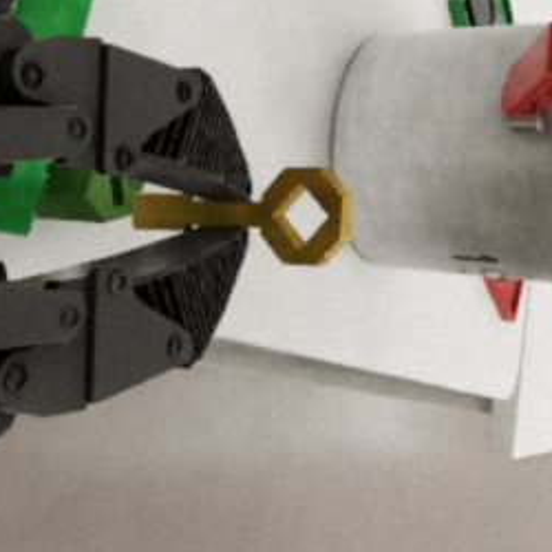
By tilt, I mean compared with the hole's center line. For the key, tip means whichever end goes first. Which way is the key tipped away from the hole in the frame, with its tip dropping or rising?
dropping
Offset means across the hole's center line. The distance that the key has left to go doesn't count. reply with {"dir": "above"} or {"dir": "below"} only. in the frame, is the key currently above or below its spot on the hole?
{"dir": "below"}
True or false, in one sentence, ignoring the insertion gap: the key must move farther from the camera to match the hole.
True, it must move farther from the camera.
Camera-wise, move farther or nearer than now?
Farther
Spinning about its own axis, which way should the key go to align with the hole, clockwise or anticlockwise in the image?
It should go anticlockwise.
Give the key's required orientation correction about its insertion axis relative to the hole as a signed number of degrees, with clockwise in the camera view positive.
-12.7°
